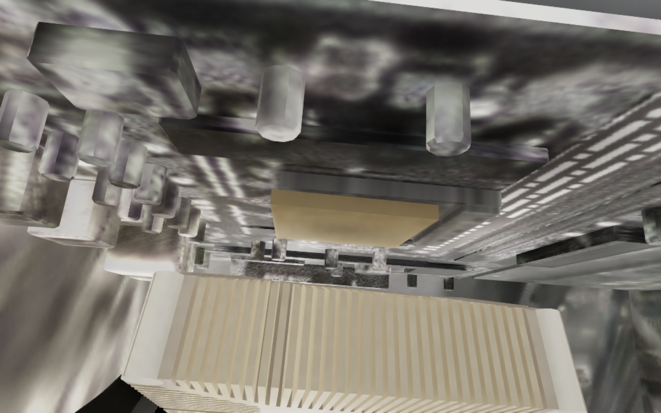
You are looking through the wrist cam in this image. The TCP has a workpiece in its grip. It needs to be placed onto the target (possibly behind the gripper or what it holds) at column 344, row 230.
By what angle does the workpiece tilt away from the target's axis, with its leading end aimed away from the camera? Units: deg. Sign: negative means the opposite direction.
18

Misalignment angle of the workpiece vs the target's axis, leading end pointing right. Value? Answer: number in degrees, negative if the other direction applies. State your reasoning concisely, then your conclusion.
Leading end at (339, 309)
20 mm back along its center line: (336, 392)
If it were straight, that would be at (334, 392)
The difference has a component of 1.7 px right
At about 4.14 px/mm, that's 1.7 / 4.14 = 0.4 mm
Its rear end leans asin(0.4 / 20) = 1° that way, so its leading end points left
Final answer: -1

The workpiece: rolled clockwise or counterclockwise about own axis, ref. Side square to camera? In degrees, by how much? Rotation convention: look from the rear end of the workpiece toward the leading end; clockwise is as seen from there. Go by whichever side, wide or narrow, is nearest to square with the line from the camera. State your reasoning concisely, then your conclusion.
Across its leading end, its midline runs from (257, 302) to (418, 317)
Square to the camera, that would run from (258, 306) to (421, 313)
So it's rolled about 8° clockwise
Final answer: 8° clockwise
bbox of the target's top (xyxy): [269, 203, 440, 248]
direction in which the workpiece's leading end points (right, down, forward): [0.05, -0.83, 0.56]
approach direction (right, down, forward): [0.06, -0.96, 0.27]
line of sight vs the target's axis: 77°
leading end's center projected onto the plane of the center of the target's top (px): (344, 229)
